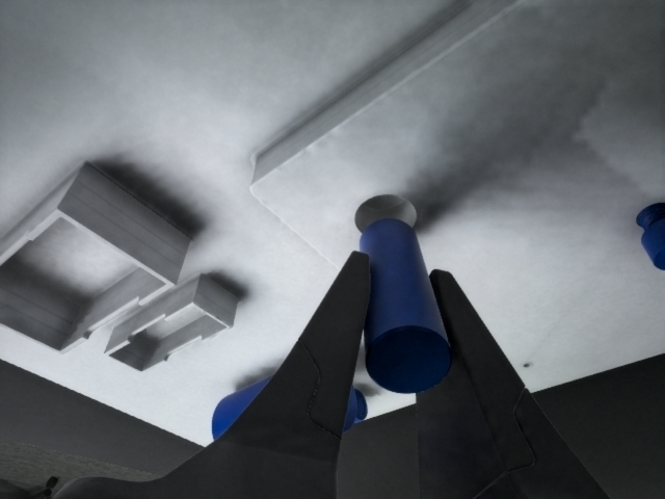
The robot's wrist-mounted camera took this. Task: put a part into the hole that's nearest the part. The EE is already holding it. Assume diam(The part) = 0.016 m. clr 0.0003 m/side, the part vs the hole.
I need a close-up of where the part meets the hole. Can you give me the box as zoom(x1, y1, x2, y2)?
zoom(200, 89, 610, 499)
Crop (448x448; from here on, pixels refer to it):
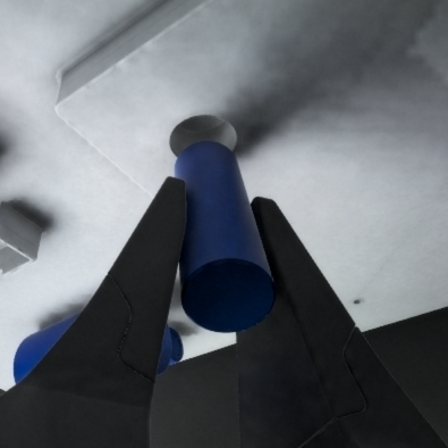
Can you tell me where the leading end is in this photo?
[205, 169]
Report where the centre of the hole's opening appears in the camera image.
[203, 141]
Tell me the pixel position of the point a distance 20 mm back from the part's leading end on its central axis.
[213, 210]
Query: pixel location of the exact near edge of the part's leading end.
[203, 140]
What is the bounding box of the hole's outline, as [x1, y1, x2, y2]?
[169, 115, 235, 165]
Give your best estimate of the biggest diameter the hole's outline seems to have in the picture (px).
66
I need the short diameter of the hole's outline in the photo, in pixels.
49
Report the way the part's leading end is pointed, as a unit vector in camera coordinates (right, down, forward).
[0.03, -0.45, 0.89]
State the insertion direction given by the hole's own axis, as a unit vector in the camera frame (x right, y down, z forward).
[0.02, -0.71, 0.70]
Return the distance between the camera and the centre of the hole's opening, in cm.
13.6 cm
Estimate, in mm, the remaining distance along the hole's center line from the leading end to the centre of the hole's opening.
6.1 mm
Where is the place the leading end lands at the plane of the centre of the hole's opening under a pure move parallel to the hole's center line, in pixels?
[204, 152]
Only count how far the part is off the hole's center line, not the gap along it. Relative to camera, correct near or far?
Near
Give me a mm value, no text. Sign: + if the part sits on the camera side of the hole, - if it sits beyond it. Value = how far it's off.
-4.0
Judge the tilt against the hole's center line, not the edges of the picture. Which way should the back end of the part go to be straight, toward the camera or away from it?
Away from the camera, by 18°.
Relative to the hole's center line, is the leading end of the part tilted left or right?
Left
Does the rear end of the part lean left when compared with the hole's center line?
No
